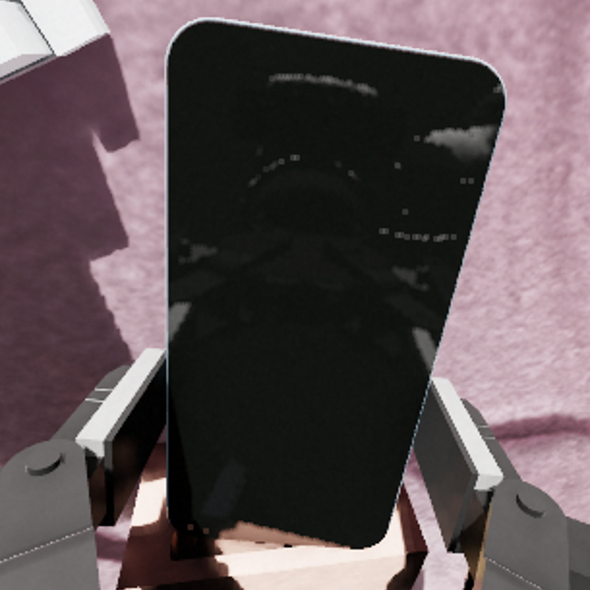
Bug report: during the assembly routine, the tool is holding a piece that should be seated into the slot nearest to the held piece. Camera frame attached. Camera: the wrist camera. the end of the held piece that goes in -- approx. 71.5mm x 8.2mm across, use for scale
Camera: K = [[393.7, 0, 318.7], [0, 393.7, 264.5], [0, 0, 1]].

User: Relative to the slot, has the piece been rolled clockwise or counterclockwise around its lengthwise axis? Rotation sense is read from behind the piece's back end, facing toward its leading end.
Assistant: Clockwise
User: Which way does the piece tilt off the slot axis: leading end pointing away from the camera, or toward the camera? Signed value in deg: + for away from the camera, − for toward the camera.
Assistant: -7
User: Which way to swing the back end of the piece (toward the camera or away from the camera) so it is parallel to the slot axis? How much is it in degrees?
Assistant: Toward, 7 degrees
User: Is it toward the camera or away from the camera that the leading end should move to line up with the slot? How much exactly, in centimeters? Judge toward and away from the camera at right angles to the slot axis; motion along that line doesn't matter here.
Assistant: Away, 0.1 cm
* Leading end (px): (276, 533)
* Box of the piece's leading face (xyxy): [180, 514, 368, 553]
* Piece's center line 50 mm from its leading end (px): (293, 415)
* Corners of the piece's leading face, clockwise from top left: (187, 514), (365, 529), (368, 553), (180, 538)
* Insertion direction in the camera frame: [-0.13, 0.88, 0.46]
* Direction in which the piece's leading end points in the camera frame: [-0.14, 0.93, 0.35]
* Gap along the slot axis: 0.1 cm
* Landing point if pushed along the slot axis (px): (276, 534)
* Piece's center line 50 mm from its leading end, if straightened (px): (291, 432)
